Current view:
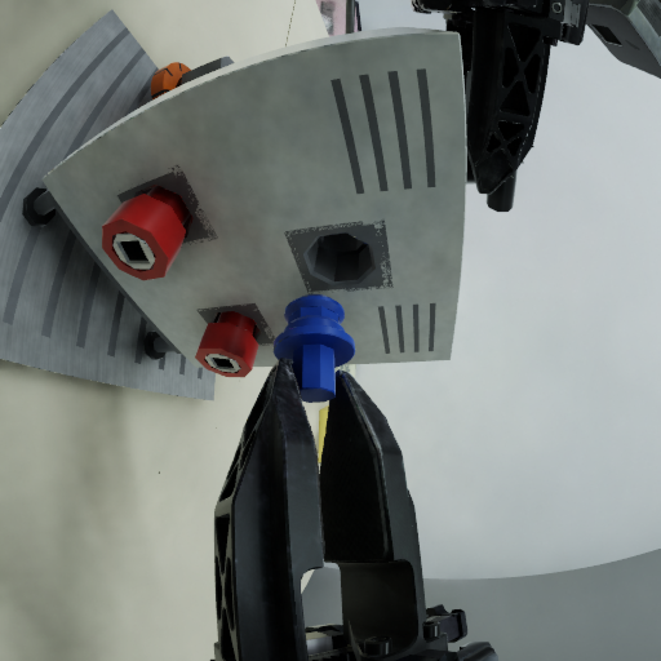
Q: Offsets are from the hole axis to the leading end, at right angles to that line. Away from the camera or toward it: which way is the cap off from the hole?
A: away
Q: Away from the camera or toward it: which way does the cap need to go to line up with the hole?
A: toward
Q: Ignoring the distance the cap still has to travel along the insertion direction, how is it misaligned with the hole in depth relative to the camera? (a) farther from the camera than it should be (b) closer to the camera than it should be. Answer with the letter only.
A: a
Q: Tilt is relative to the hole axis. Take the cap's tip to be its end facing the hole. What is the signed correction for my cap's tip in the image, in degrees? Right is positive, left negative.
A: 7°
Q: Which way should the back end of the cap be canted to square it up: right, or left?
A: It should be canted left.
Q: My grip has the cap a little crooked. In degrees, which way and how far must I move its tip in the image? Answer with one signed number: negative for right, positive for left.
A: -7°
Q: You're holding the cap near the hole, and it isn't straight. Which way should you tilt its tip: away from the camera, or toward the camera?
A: away
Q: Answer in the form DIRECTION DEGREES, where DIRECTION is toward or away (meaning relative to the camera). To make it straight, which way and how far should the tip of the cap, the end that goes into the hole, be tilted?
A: away 4
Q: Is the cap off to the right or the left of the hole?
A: It's off to the left.
